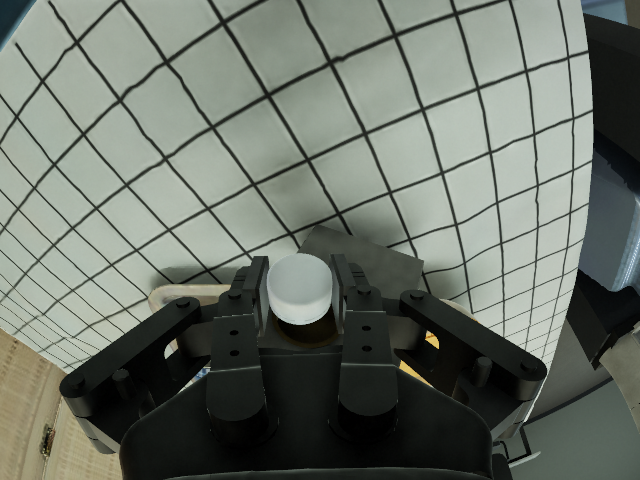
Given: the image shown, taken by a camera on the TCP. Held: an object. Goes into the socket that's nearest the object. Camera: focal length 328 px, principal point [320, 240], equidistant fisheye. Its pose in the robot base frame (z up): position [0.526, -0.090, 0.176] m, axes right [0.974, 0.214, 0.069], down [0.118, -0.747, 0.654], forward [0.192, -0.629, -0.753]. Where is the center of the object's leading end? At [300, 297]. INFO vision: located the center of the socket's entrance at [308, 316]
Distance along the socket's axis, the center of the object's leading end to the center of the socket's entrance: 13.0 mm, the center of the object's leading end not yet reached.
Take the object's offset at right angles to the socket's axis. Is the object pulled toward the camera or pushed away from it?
pushed
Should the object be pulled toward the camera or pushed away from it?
pulled
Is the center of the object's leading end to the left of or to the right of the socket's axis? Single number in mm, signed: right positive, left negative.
-5
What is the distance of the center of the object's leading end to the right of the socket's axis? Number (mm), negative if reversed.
-5
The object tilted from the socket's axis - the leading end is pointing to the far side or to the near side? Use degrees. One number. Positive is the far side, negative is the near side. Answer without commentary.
7
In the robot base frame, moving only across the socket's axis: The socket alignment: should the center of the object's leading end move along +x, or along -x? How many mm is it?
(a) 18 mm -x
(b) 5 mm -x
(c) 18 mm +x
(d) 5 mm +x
d
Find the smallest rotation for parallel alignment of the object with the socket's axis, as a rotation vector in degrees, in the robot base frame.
[-6, -1, -6]
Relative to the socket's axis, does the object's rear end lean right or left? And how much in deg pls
5° left
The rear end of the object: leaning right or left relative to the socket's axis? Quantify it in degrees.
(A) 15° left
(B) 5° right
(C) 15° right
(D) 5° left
D
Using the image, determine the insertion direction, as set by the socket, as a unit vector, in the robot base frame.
[0.10, -1.00, 0.00]
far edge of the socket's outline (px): [311, 292]
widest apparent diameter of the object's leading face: 62 px
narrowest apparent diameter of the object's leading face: 52 px
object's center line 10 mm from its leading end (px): [299, 285]
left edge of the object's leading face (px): [269, 294]
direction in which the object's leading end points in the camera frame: [-0.03, 0.69, 0.73]
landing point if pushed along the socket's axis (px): [298, 313]
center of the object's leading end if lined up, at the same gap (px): [310, 301]
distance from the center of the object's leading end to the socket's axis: 6 mm
